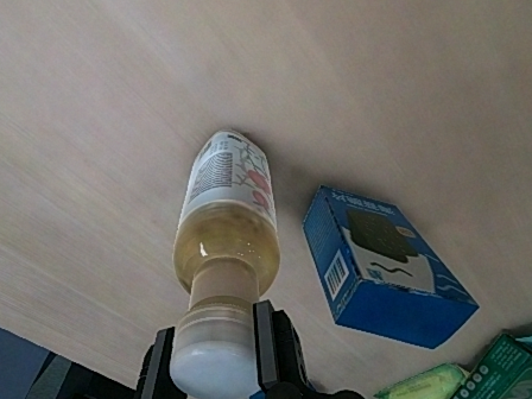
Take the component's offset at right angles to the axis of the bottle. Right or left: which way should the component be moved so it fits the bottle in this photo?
right
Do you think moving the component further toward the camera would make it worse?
Yes
